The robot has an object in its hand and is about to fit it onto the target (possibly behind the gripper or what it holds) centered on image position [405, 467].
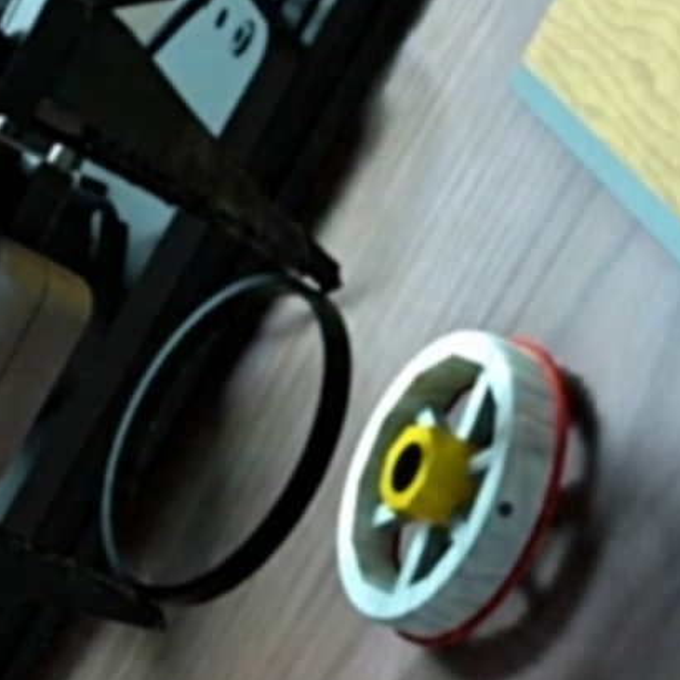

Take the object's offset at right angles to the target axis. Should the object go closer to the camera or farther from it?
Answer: Farther

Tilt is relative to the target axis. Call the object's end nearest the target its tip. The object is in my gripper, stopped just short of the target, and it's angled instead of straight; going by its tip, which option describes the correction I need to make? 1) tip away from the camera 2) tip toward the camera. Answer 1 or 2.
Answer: 2

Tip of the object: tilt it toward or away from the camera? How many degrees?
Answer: Toward, 6°

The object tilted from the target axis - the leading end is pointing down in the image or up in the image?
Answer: Down

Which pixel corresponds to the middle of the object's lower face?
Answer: [235, 444]

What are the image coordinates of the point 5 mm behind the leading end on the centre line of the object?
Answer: [216, 434]

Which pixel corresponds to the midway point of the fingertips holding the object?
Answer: [243, 449]

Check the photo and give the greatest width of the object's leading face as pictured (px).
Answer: 350

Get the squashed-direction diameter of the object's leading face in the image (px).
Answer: 182

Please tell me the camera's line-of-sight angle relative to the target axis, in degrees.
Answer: 62

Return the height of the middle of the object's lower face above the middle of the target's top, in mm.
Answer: 40

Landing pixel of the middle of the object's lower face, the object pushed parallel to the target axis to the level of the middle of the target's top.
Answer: [395, 505]

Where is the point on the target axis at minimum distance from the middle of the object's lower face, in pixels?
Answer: [246, 405]

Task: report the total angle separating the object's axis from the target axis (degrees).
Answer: 8
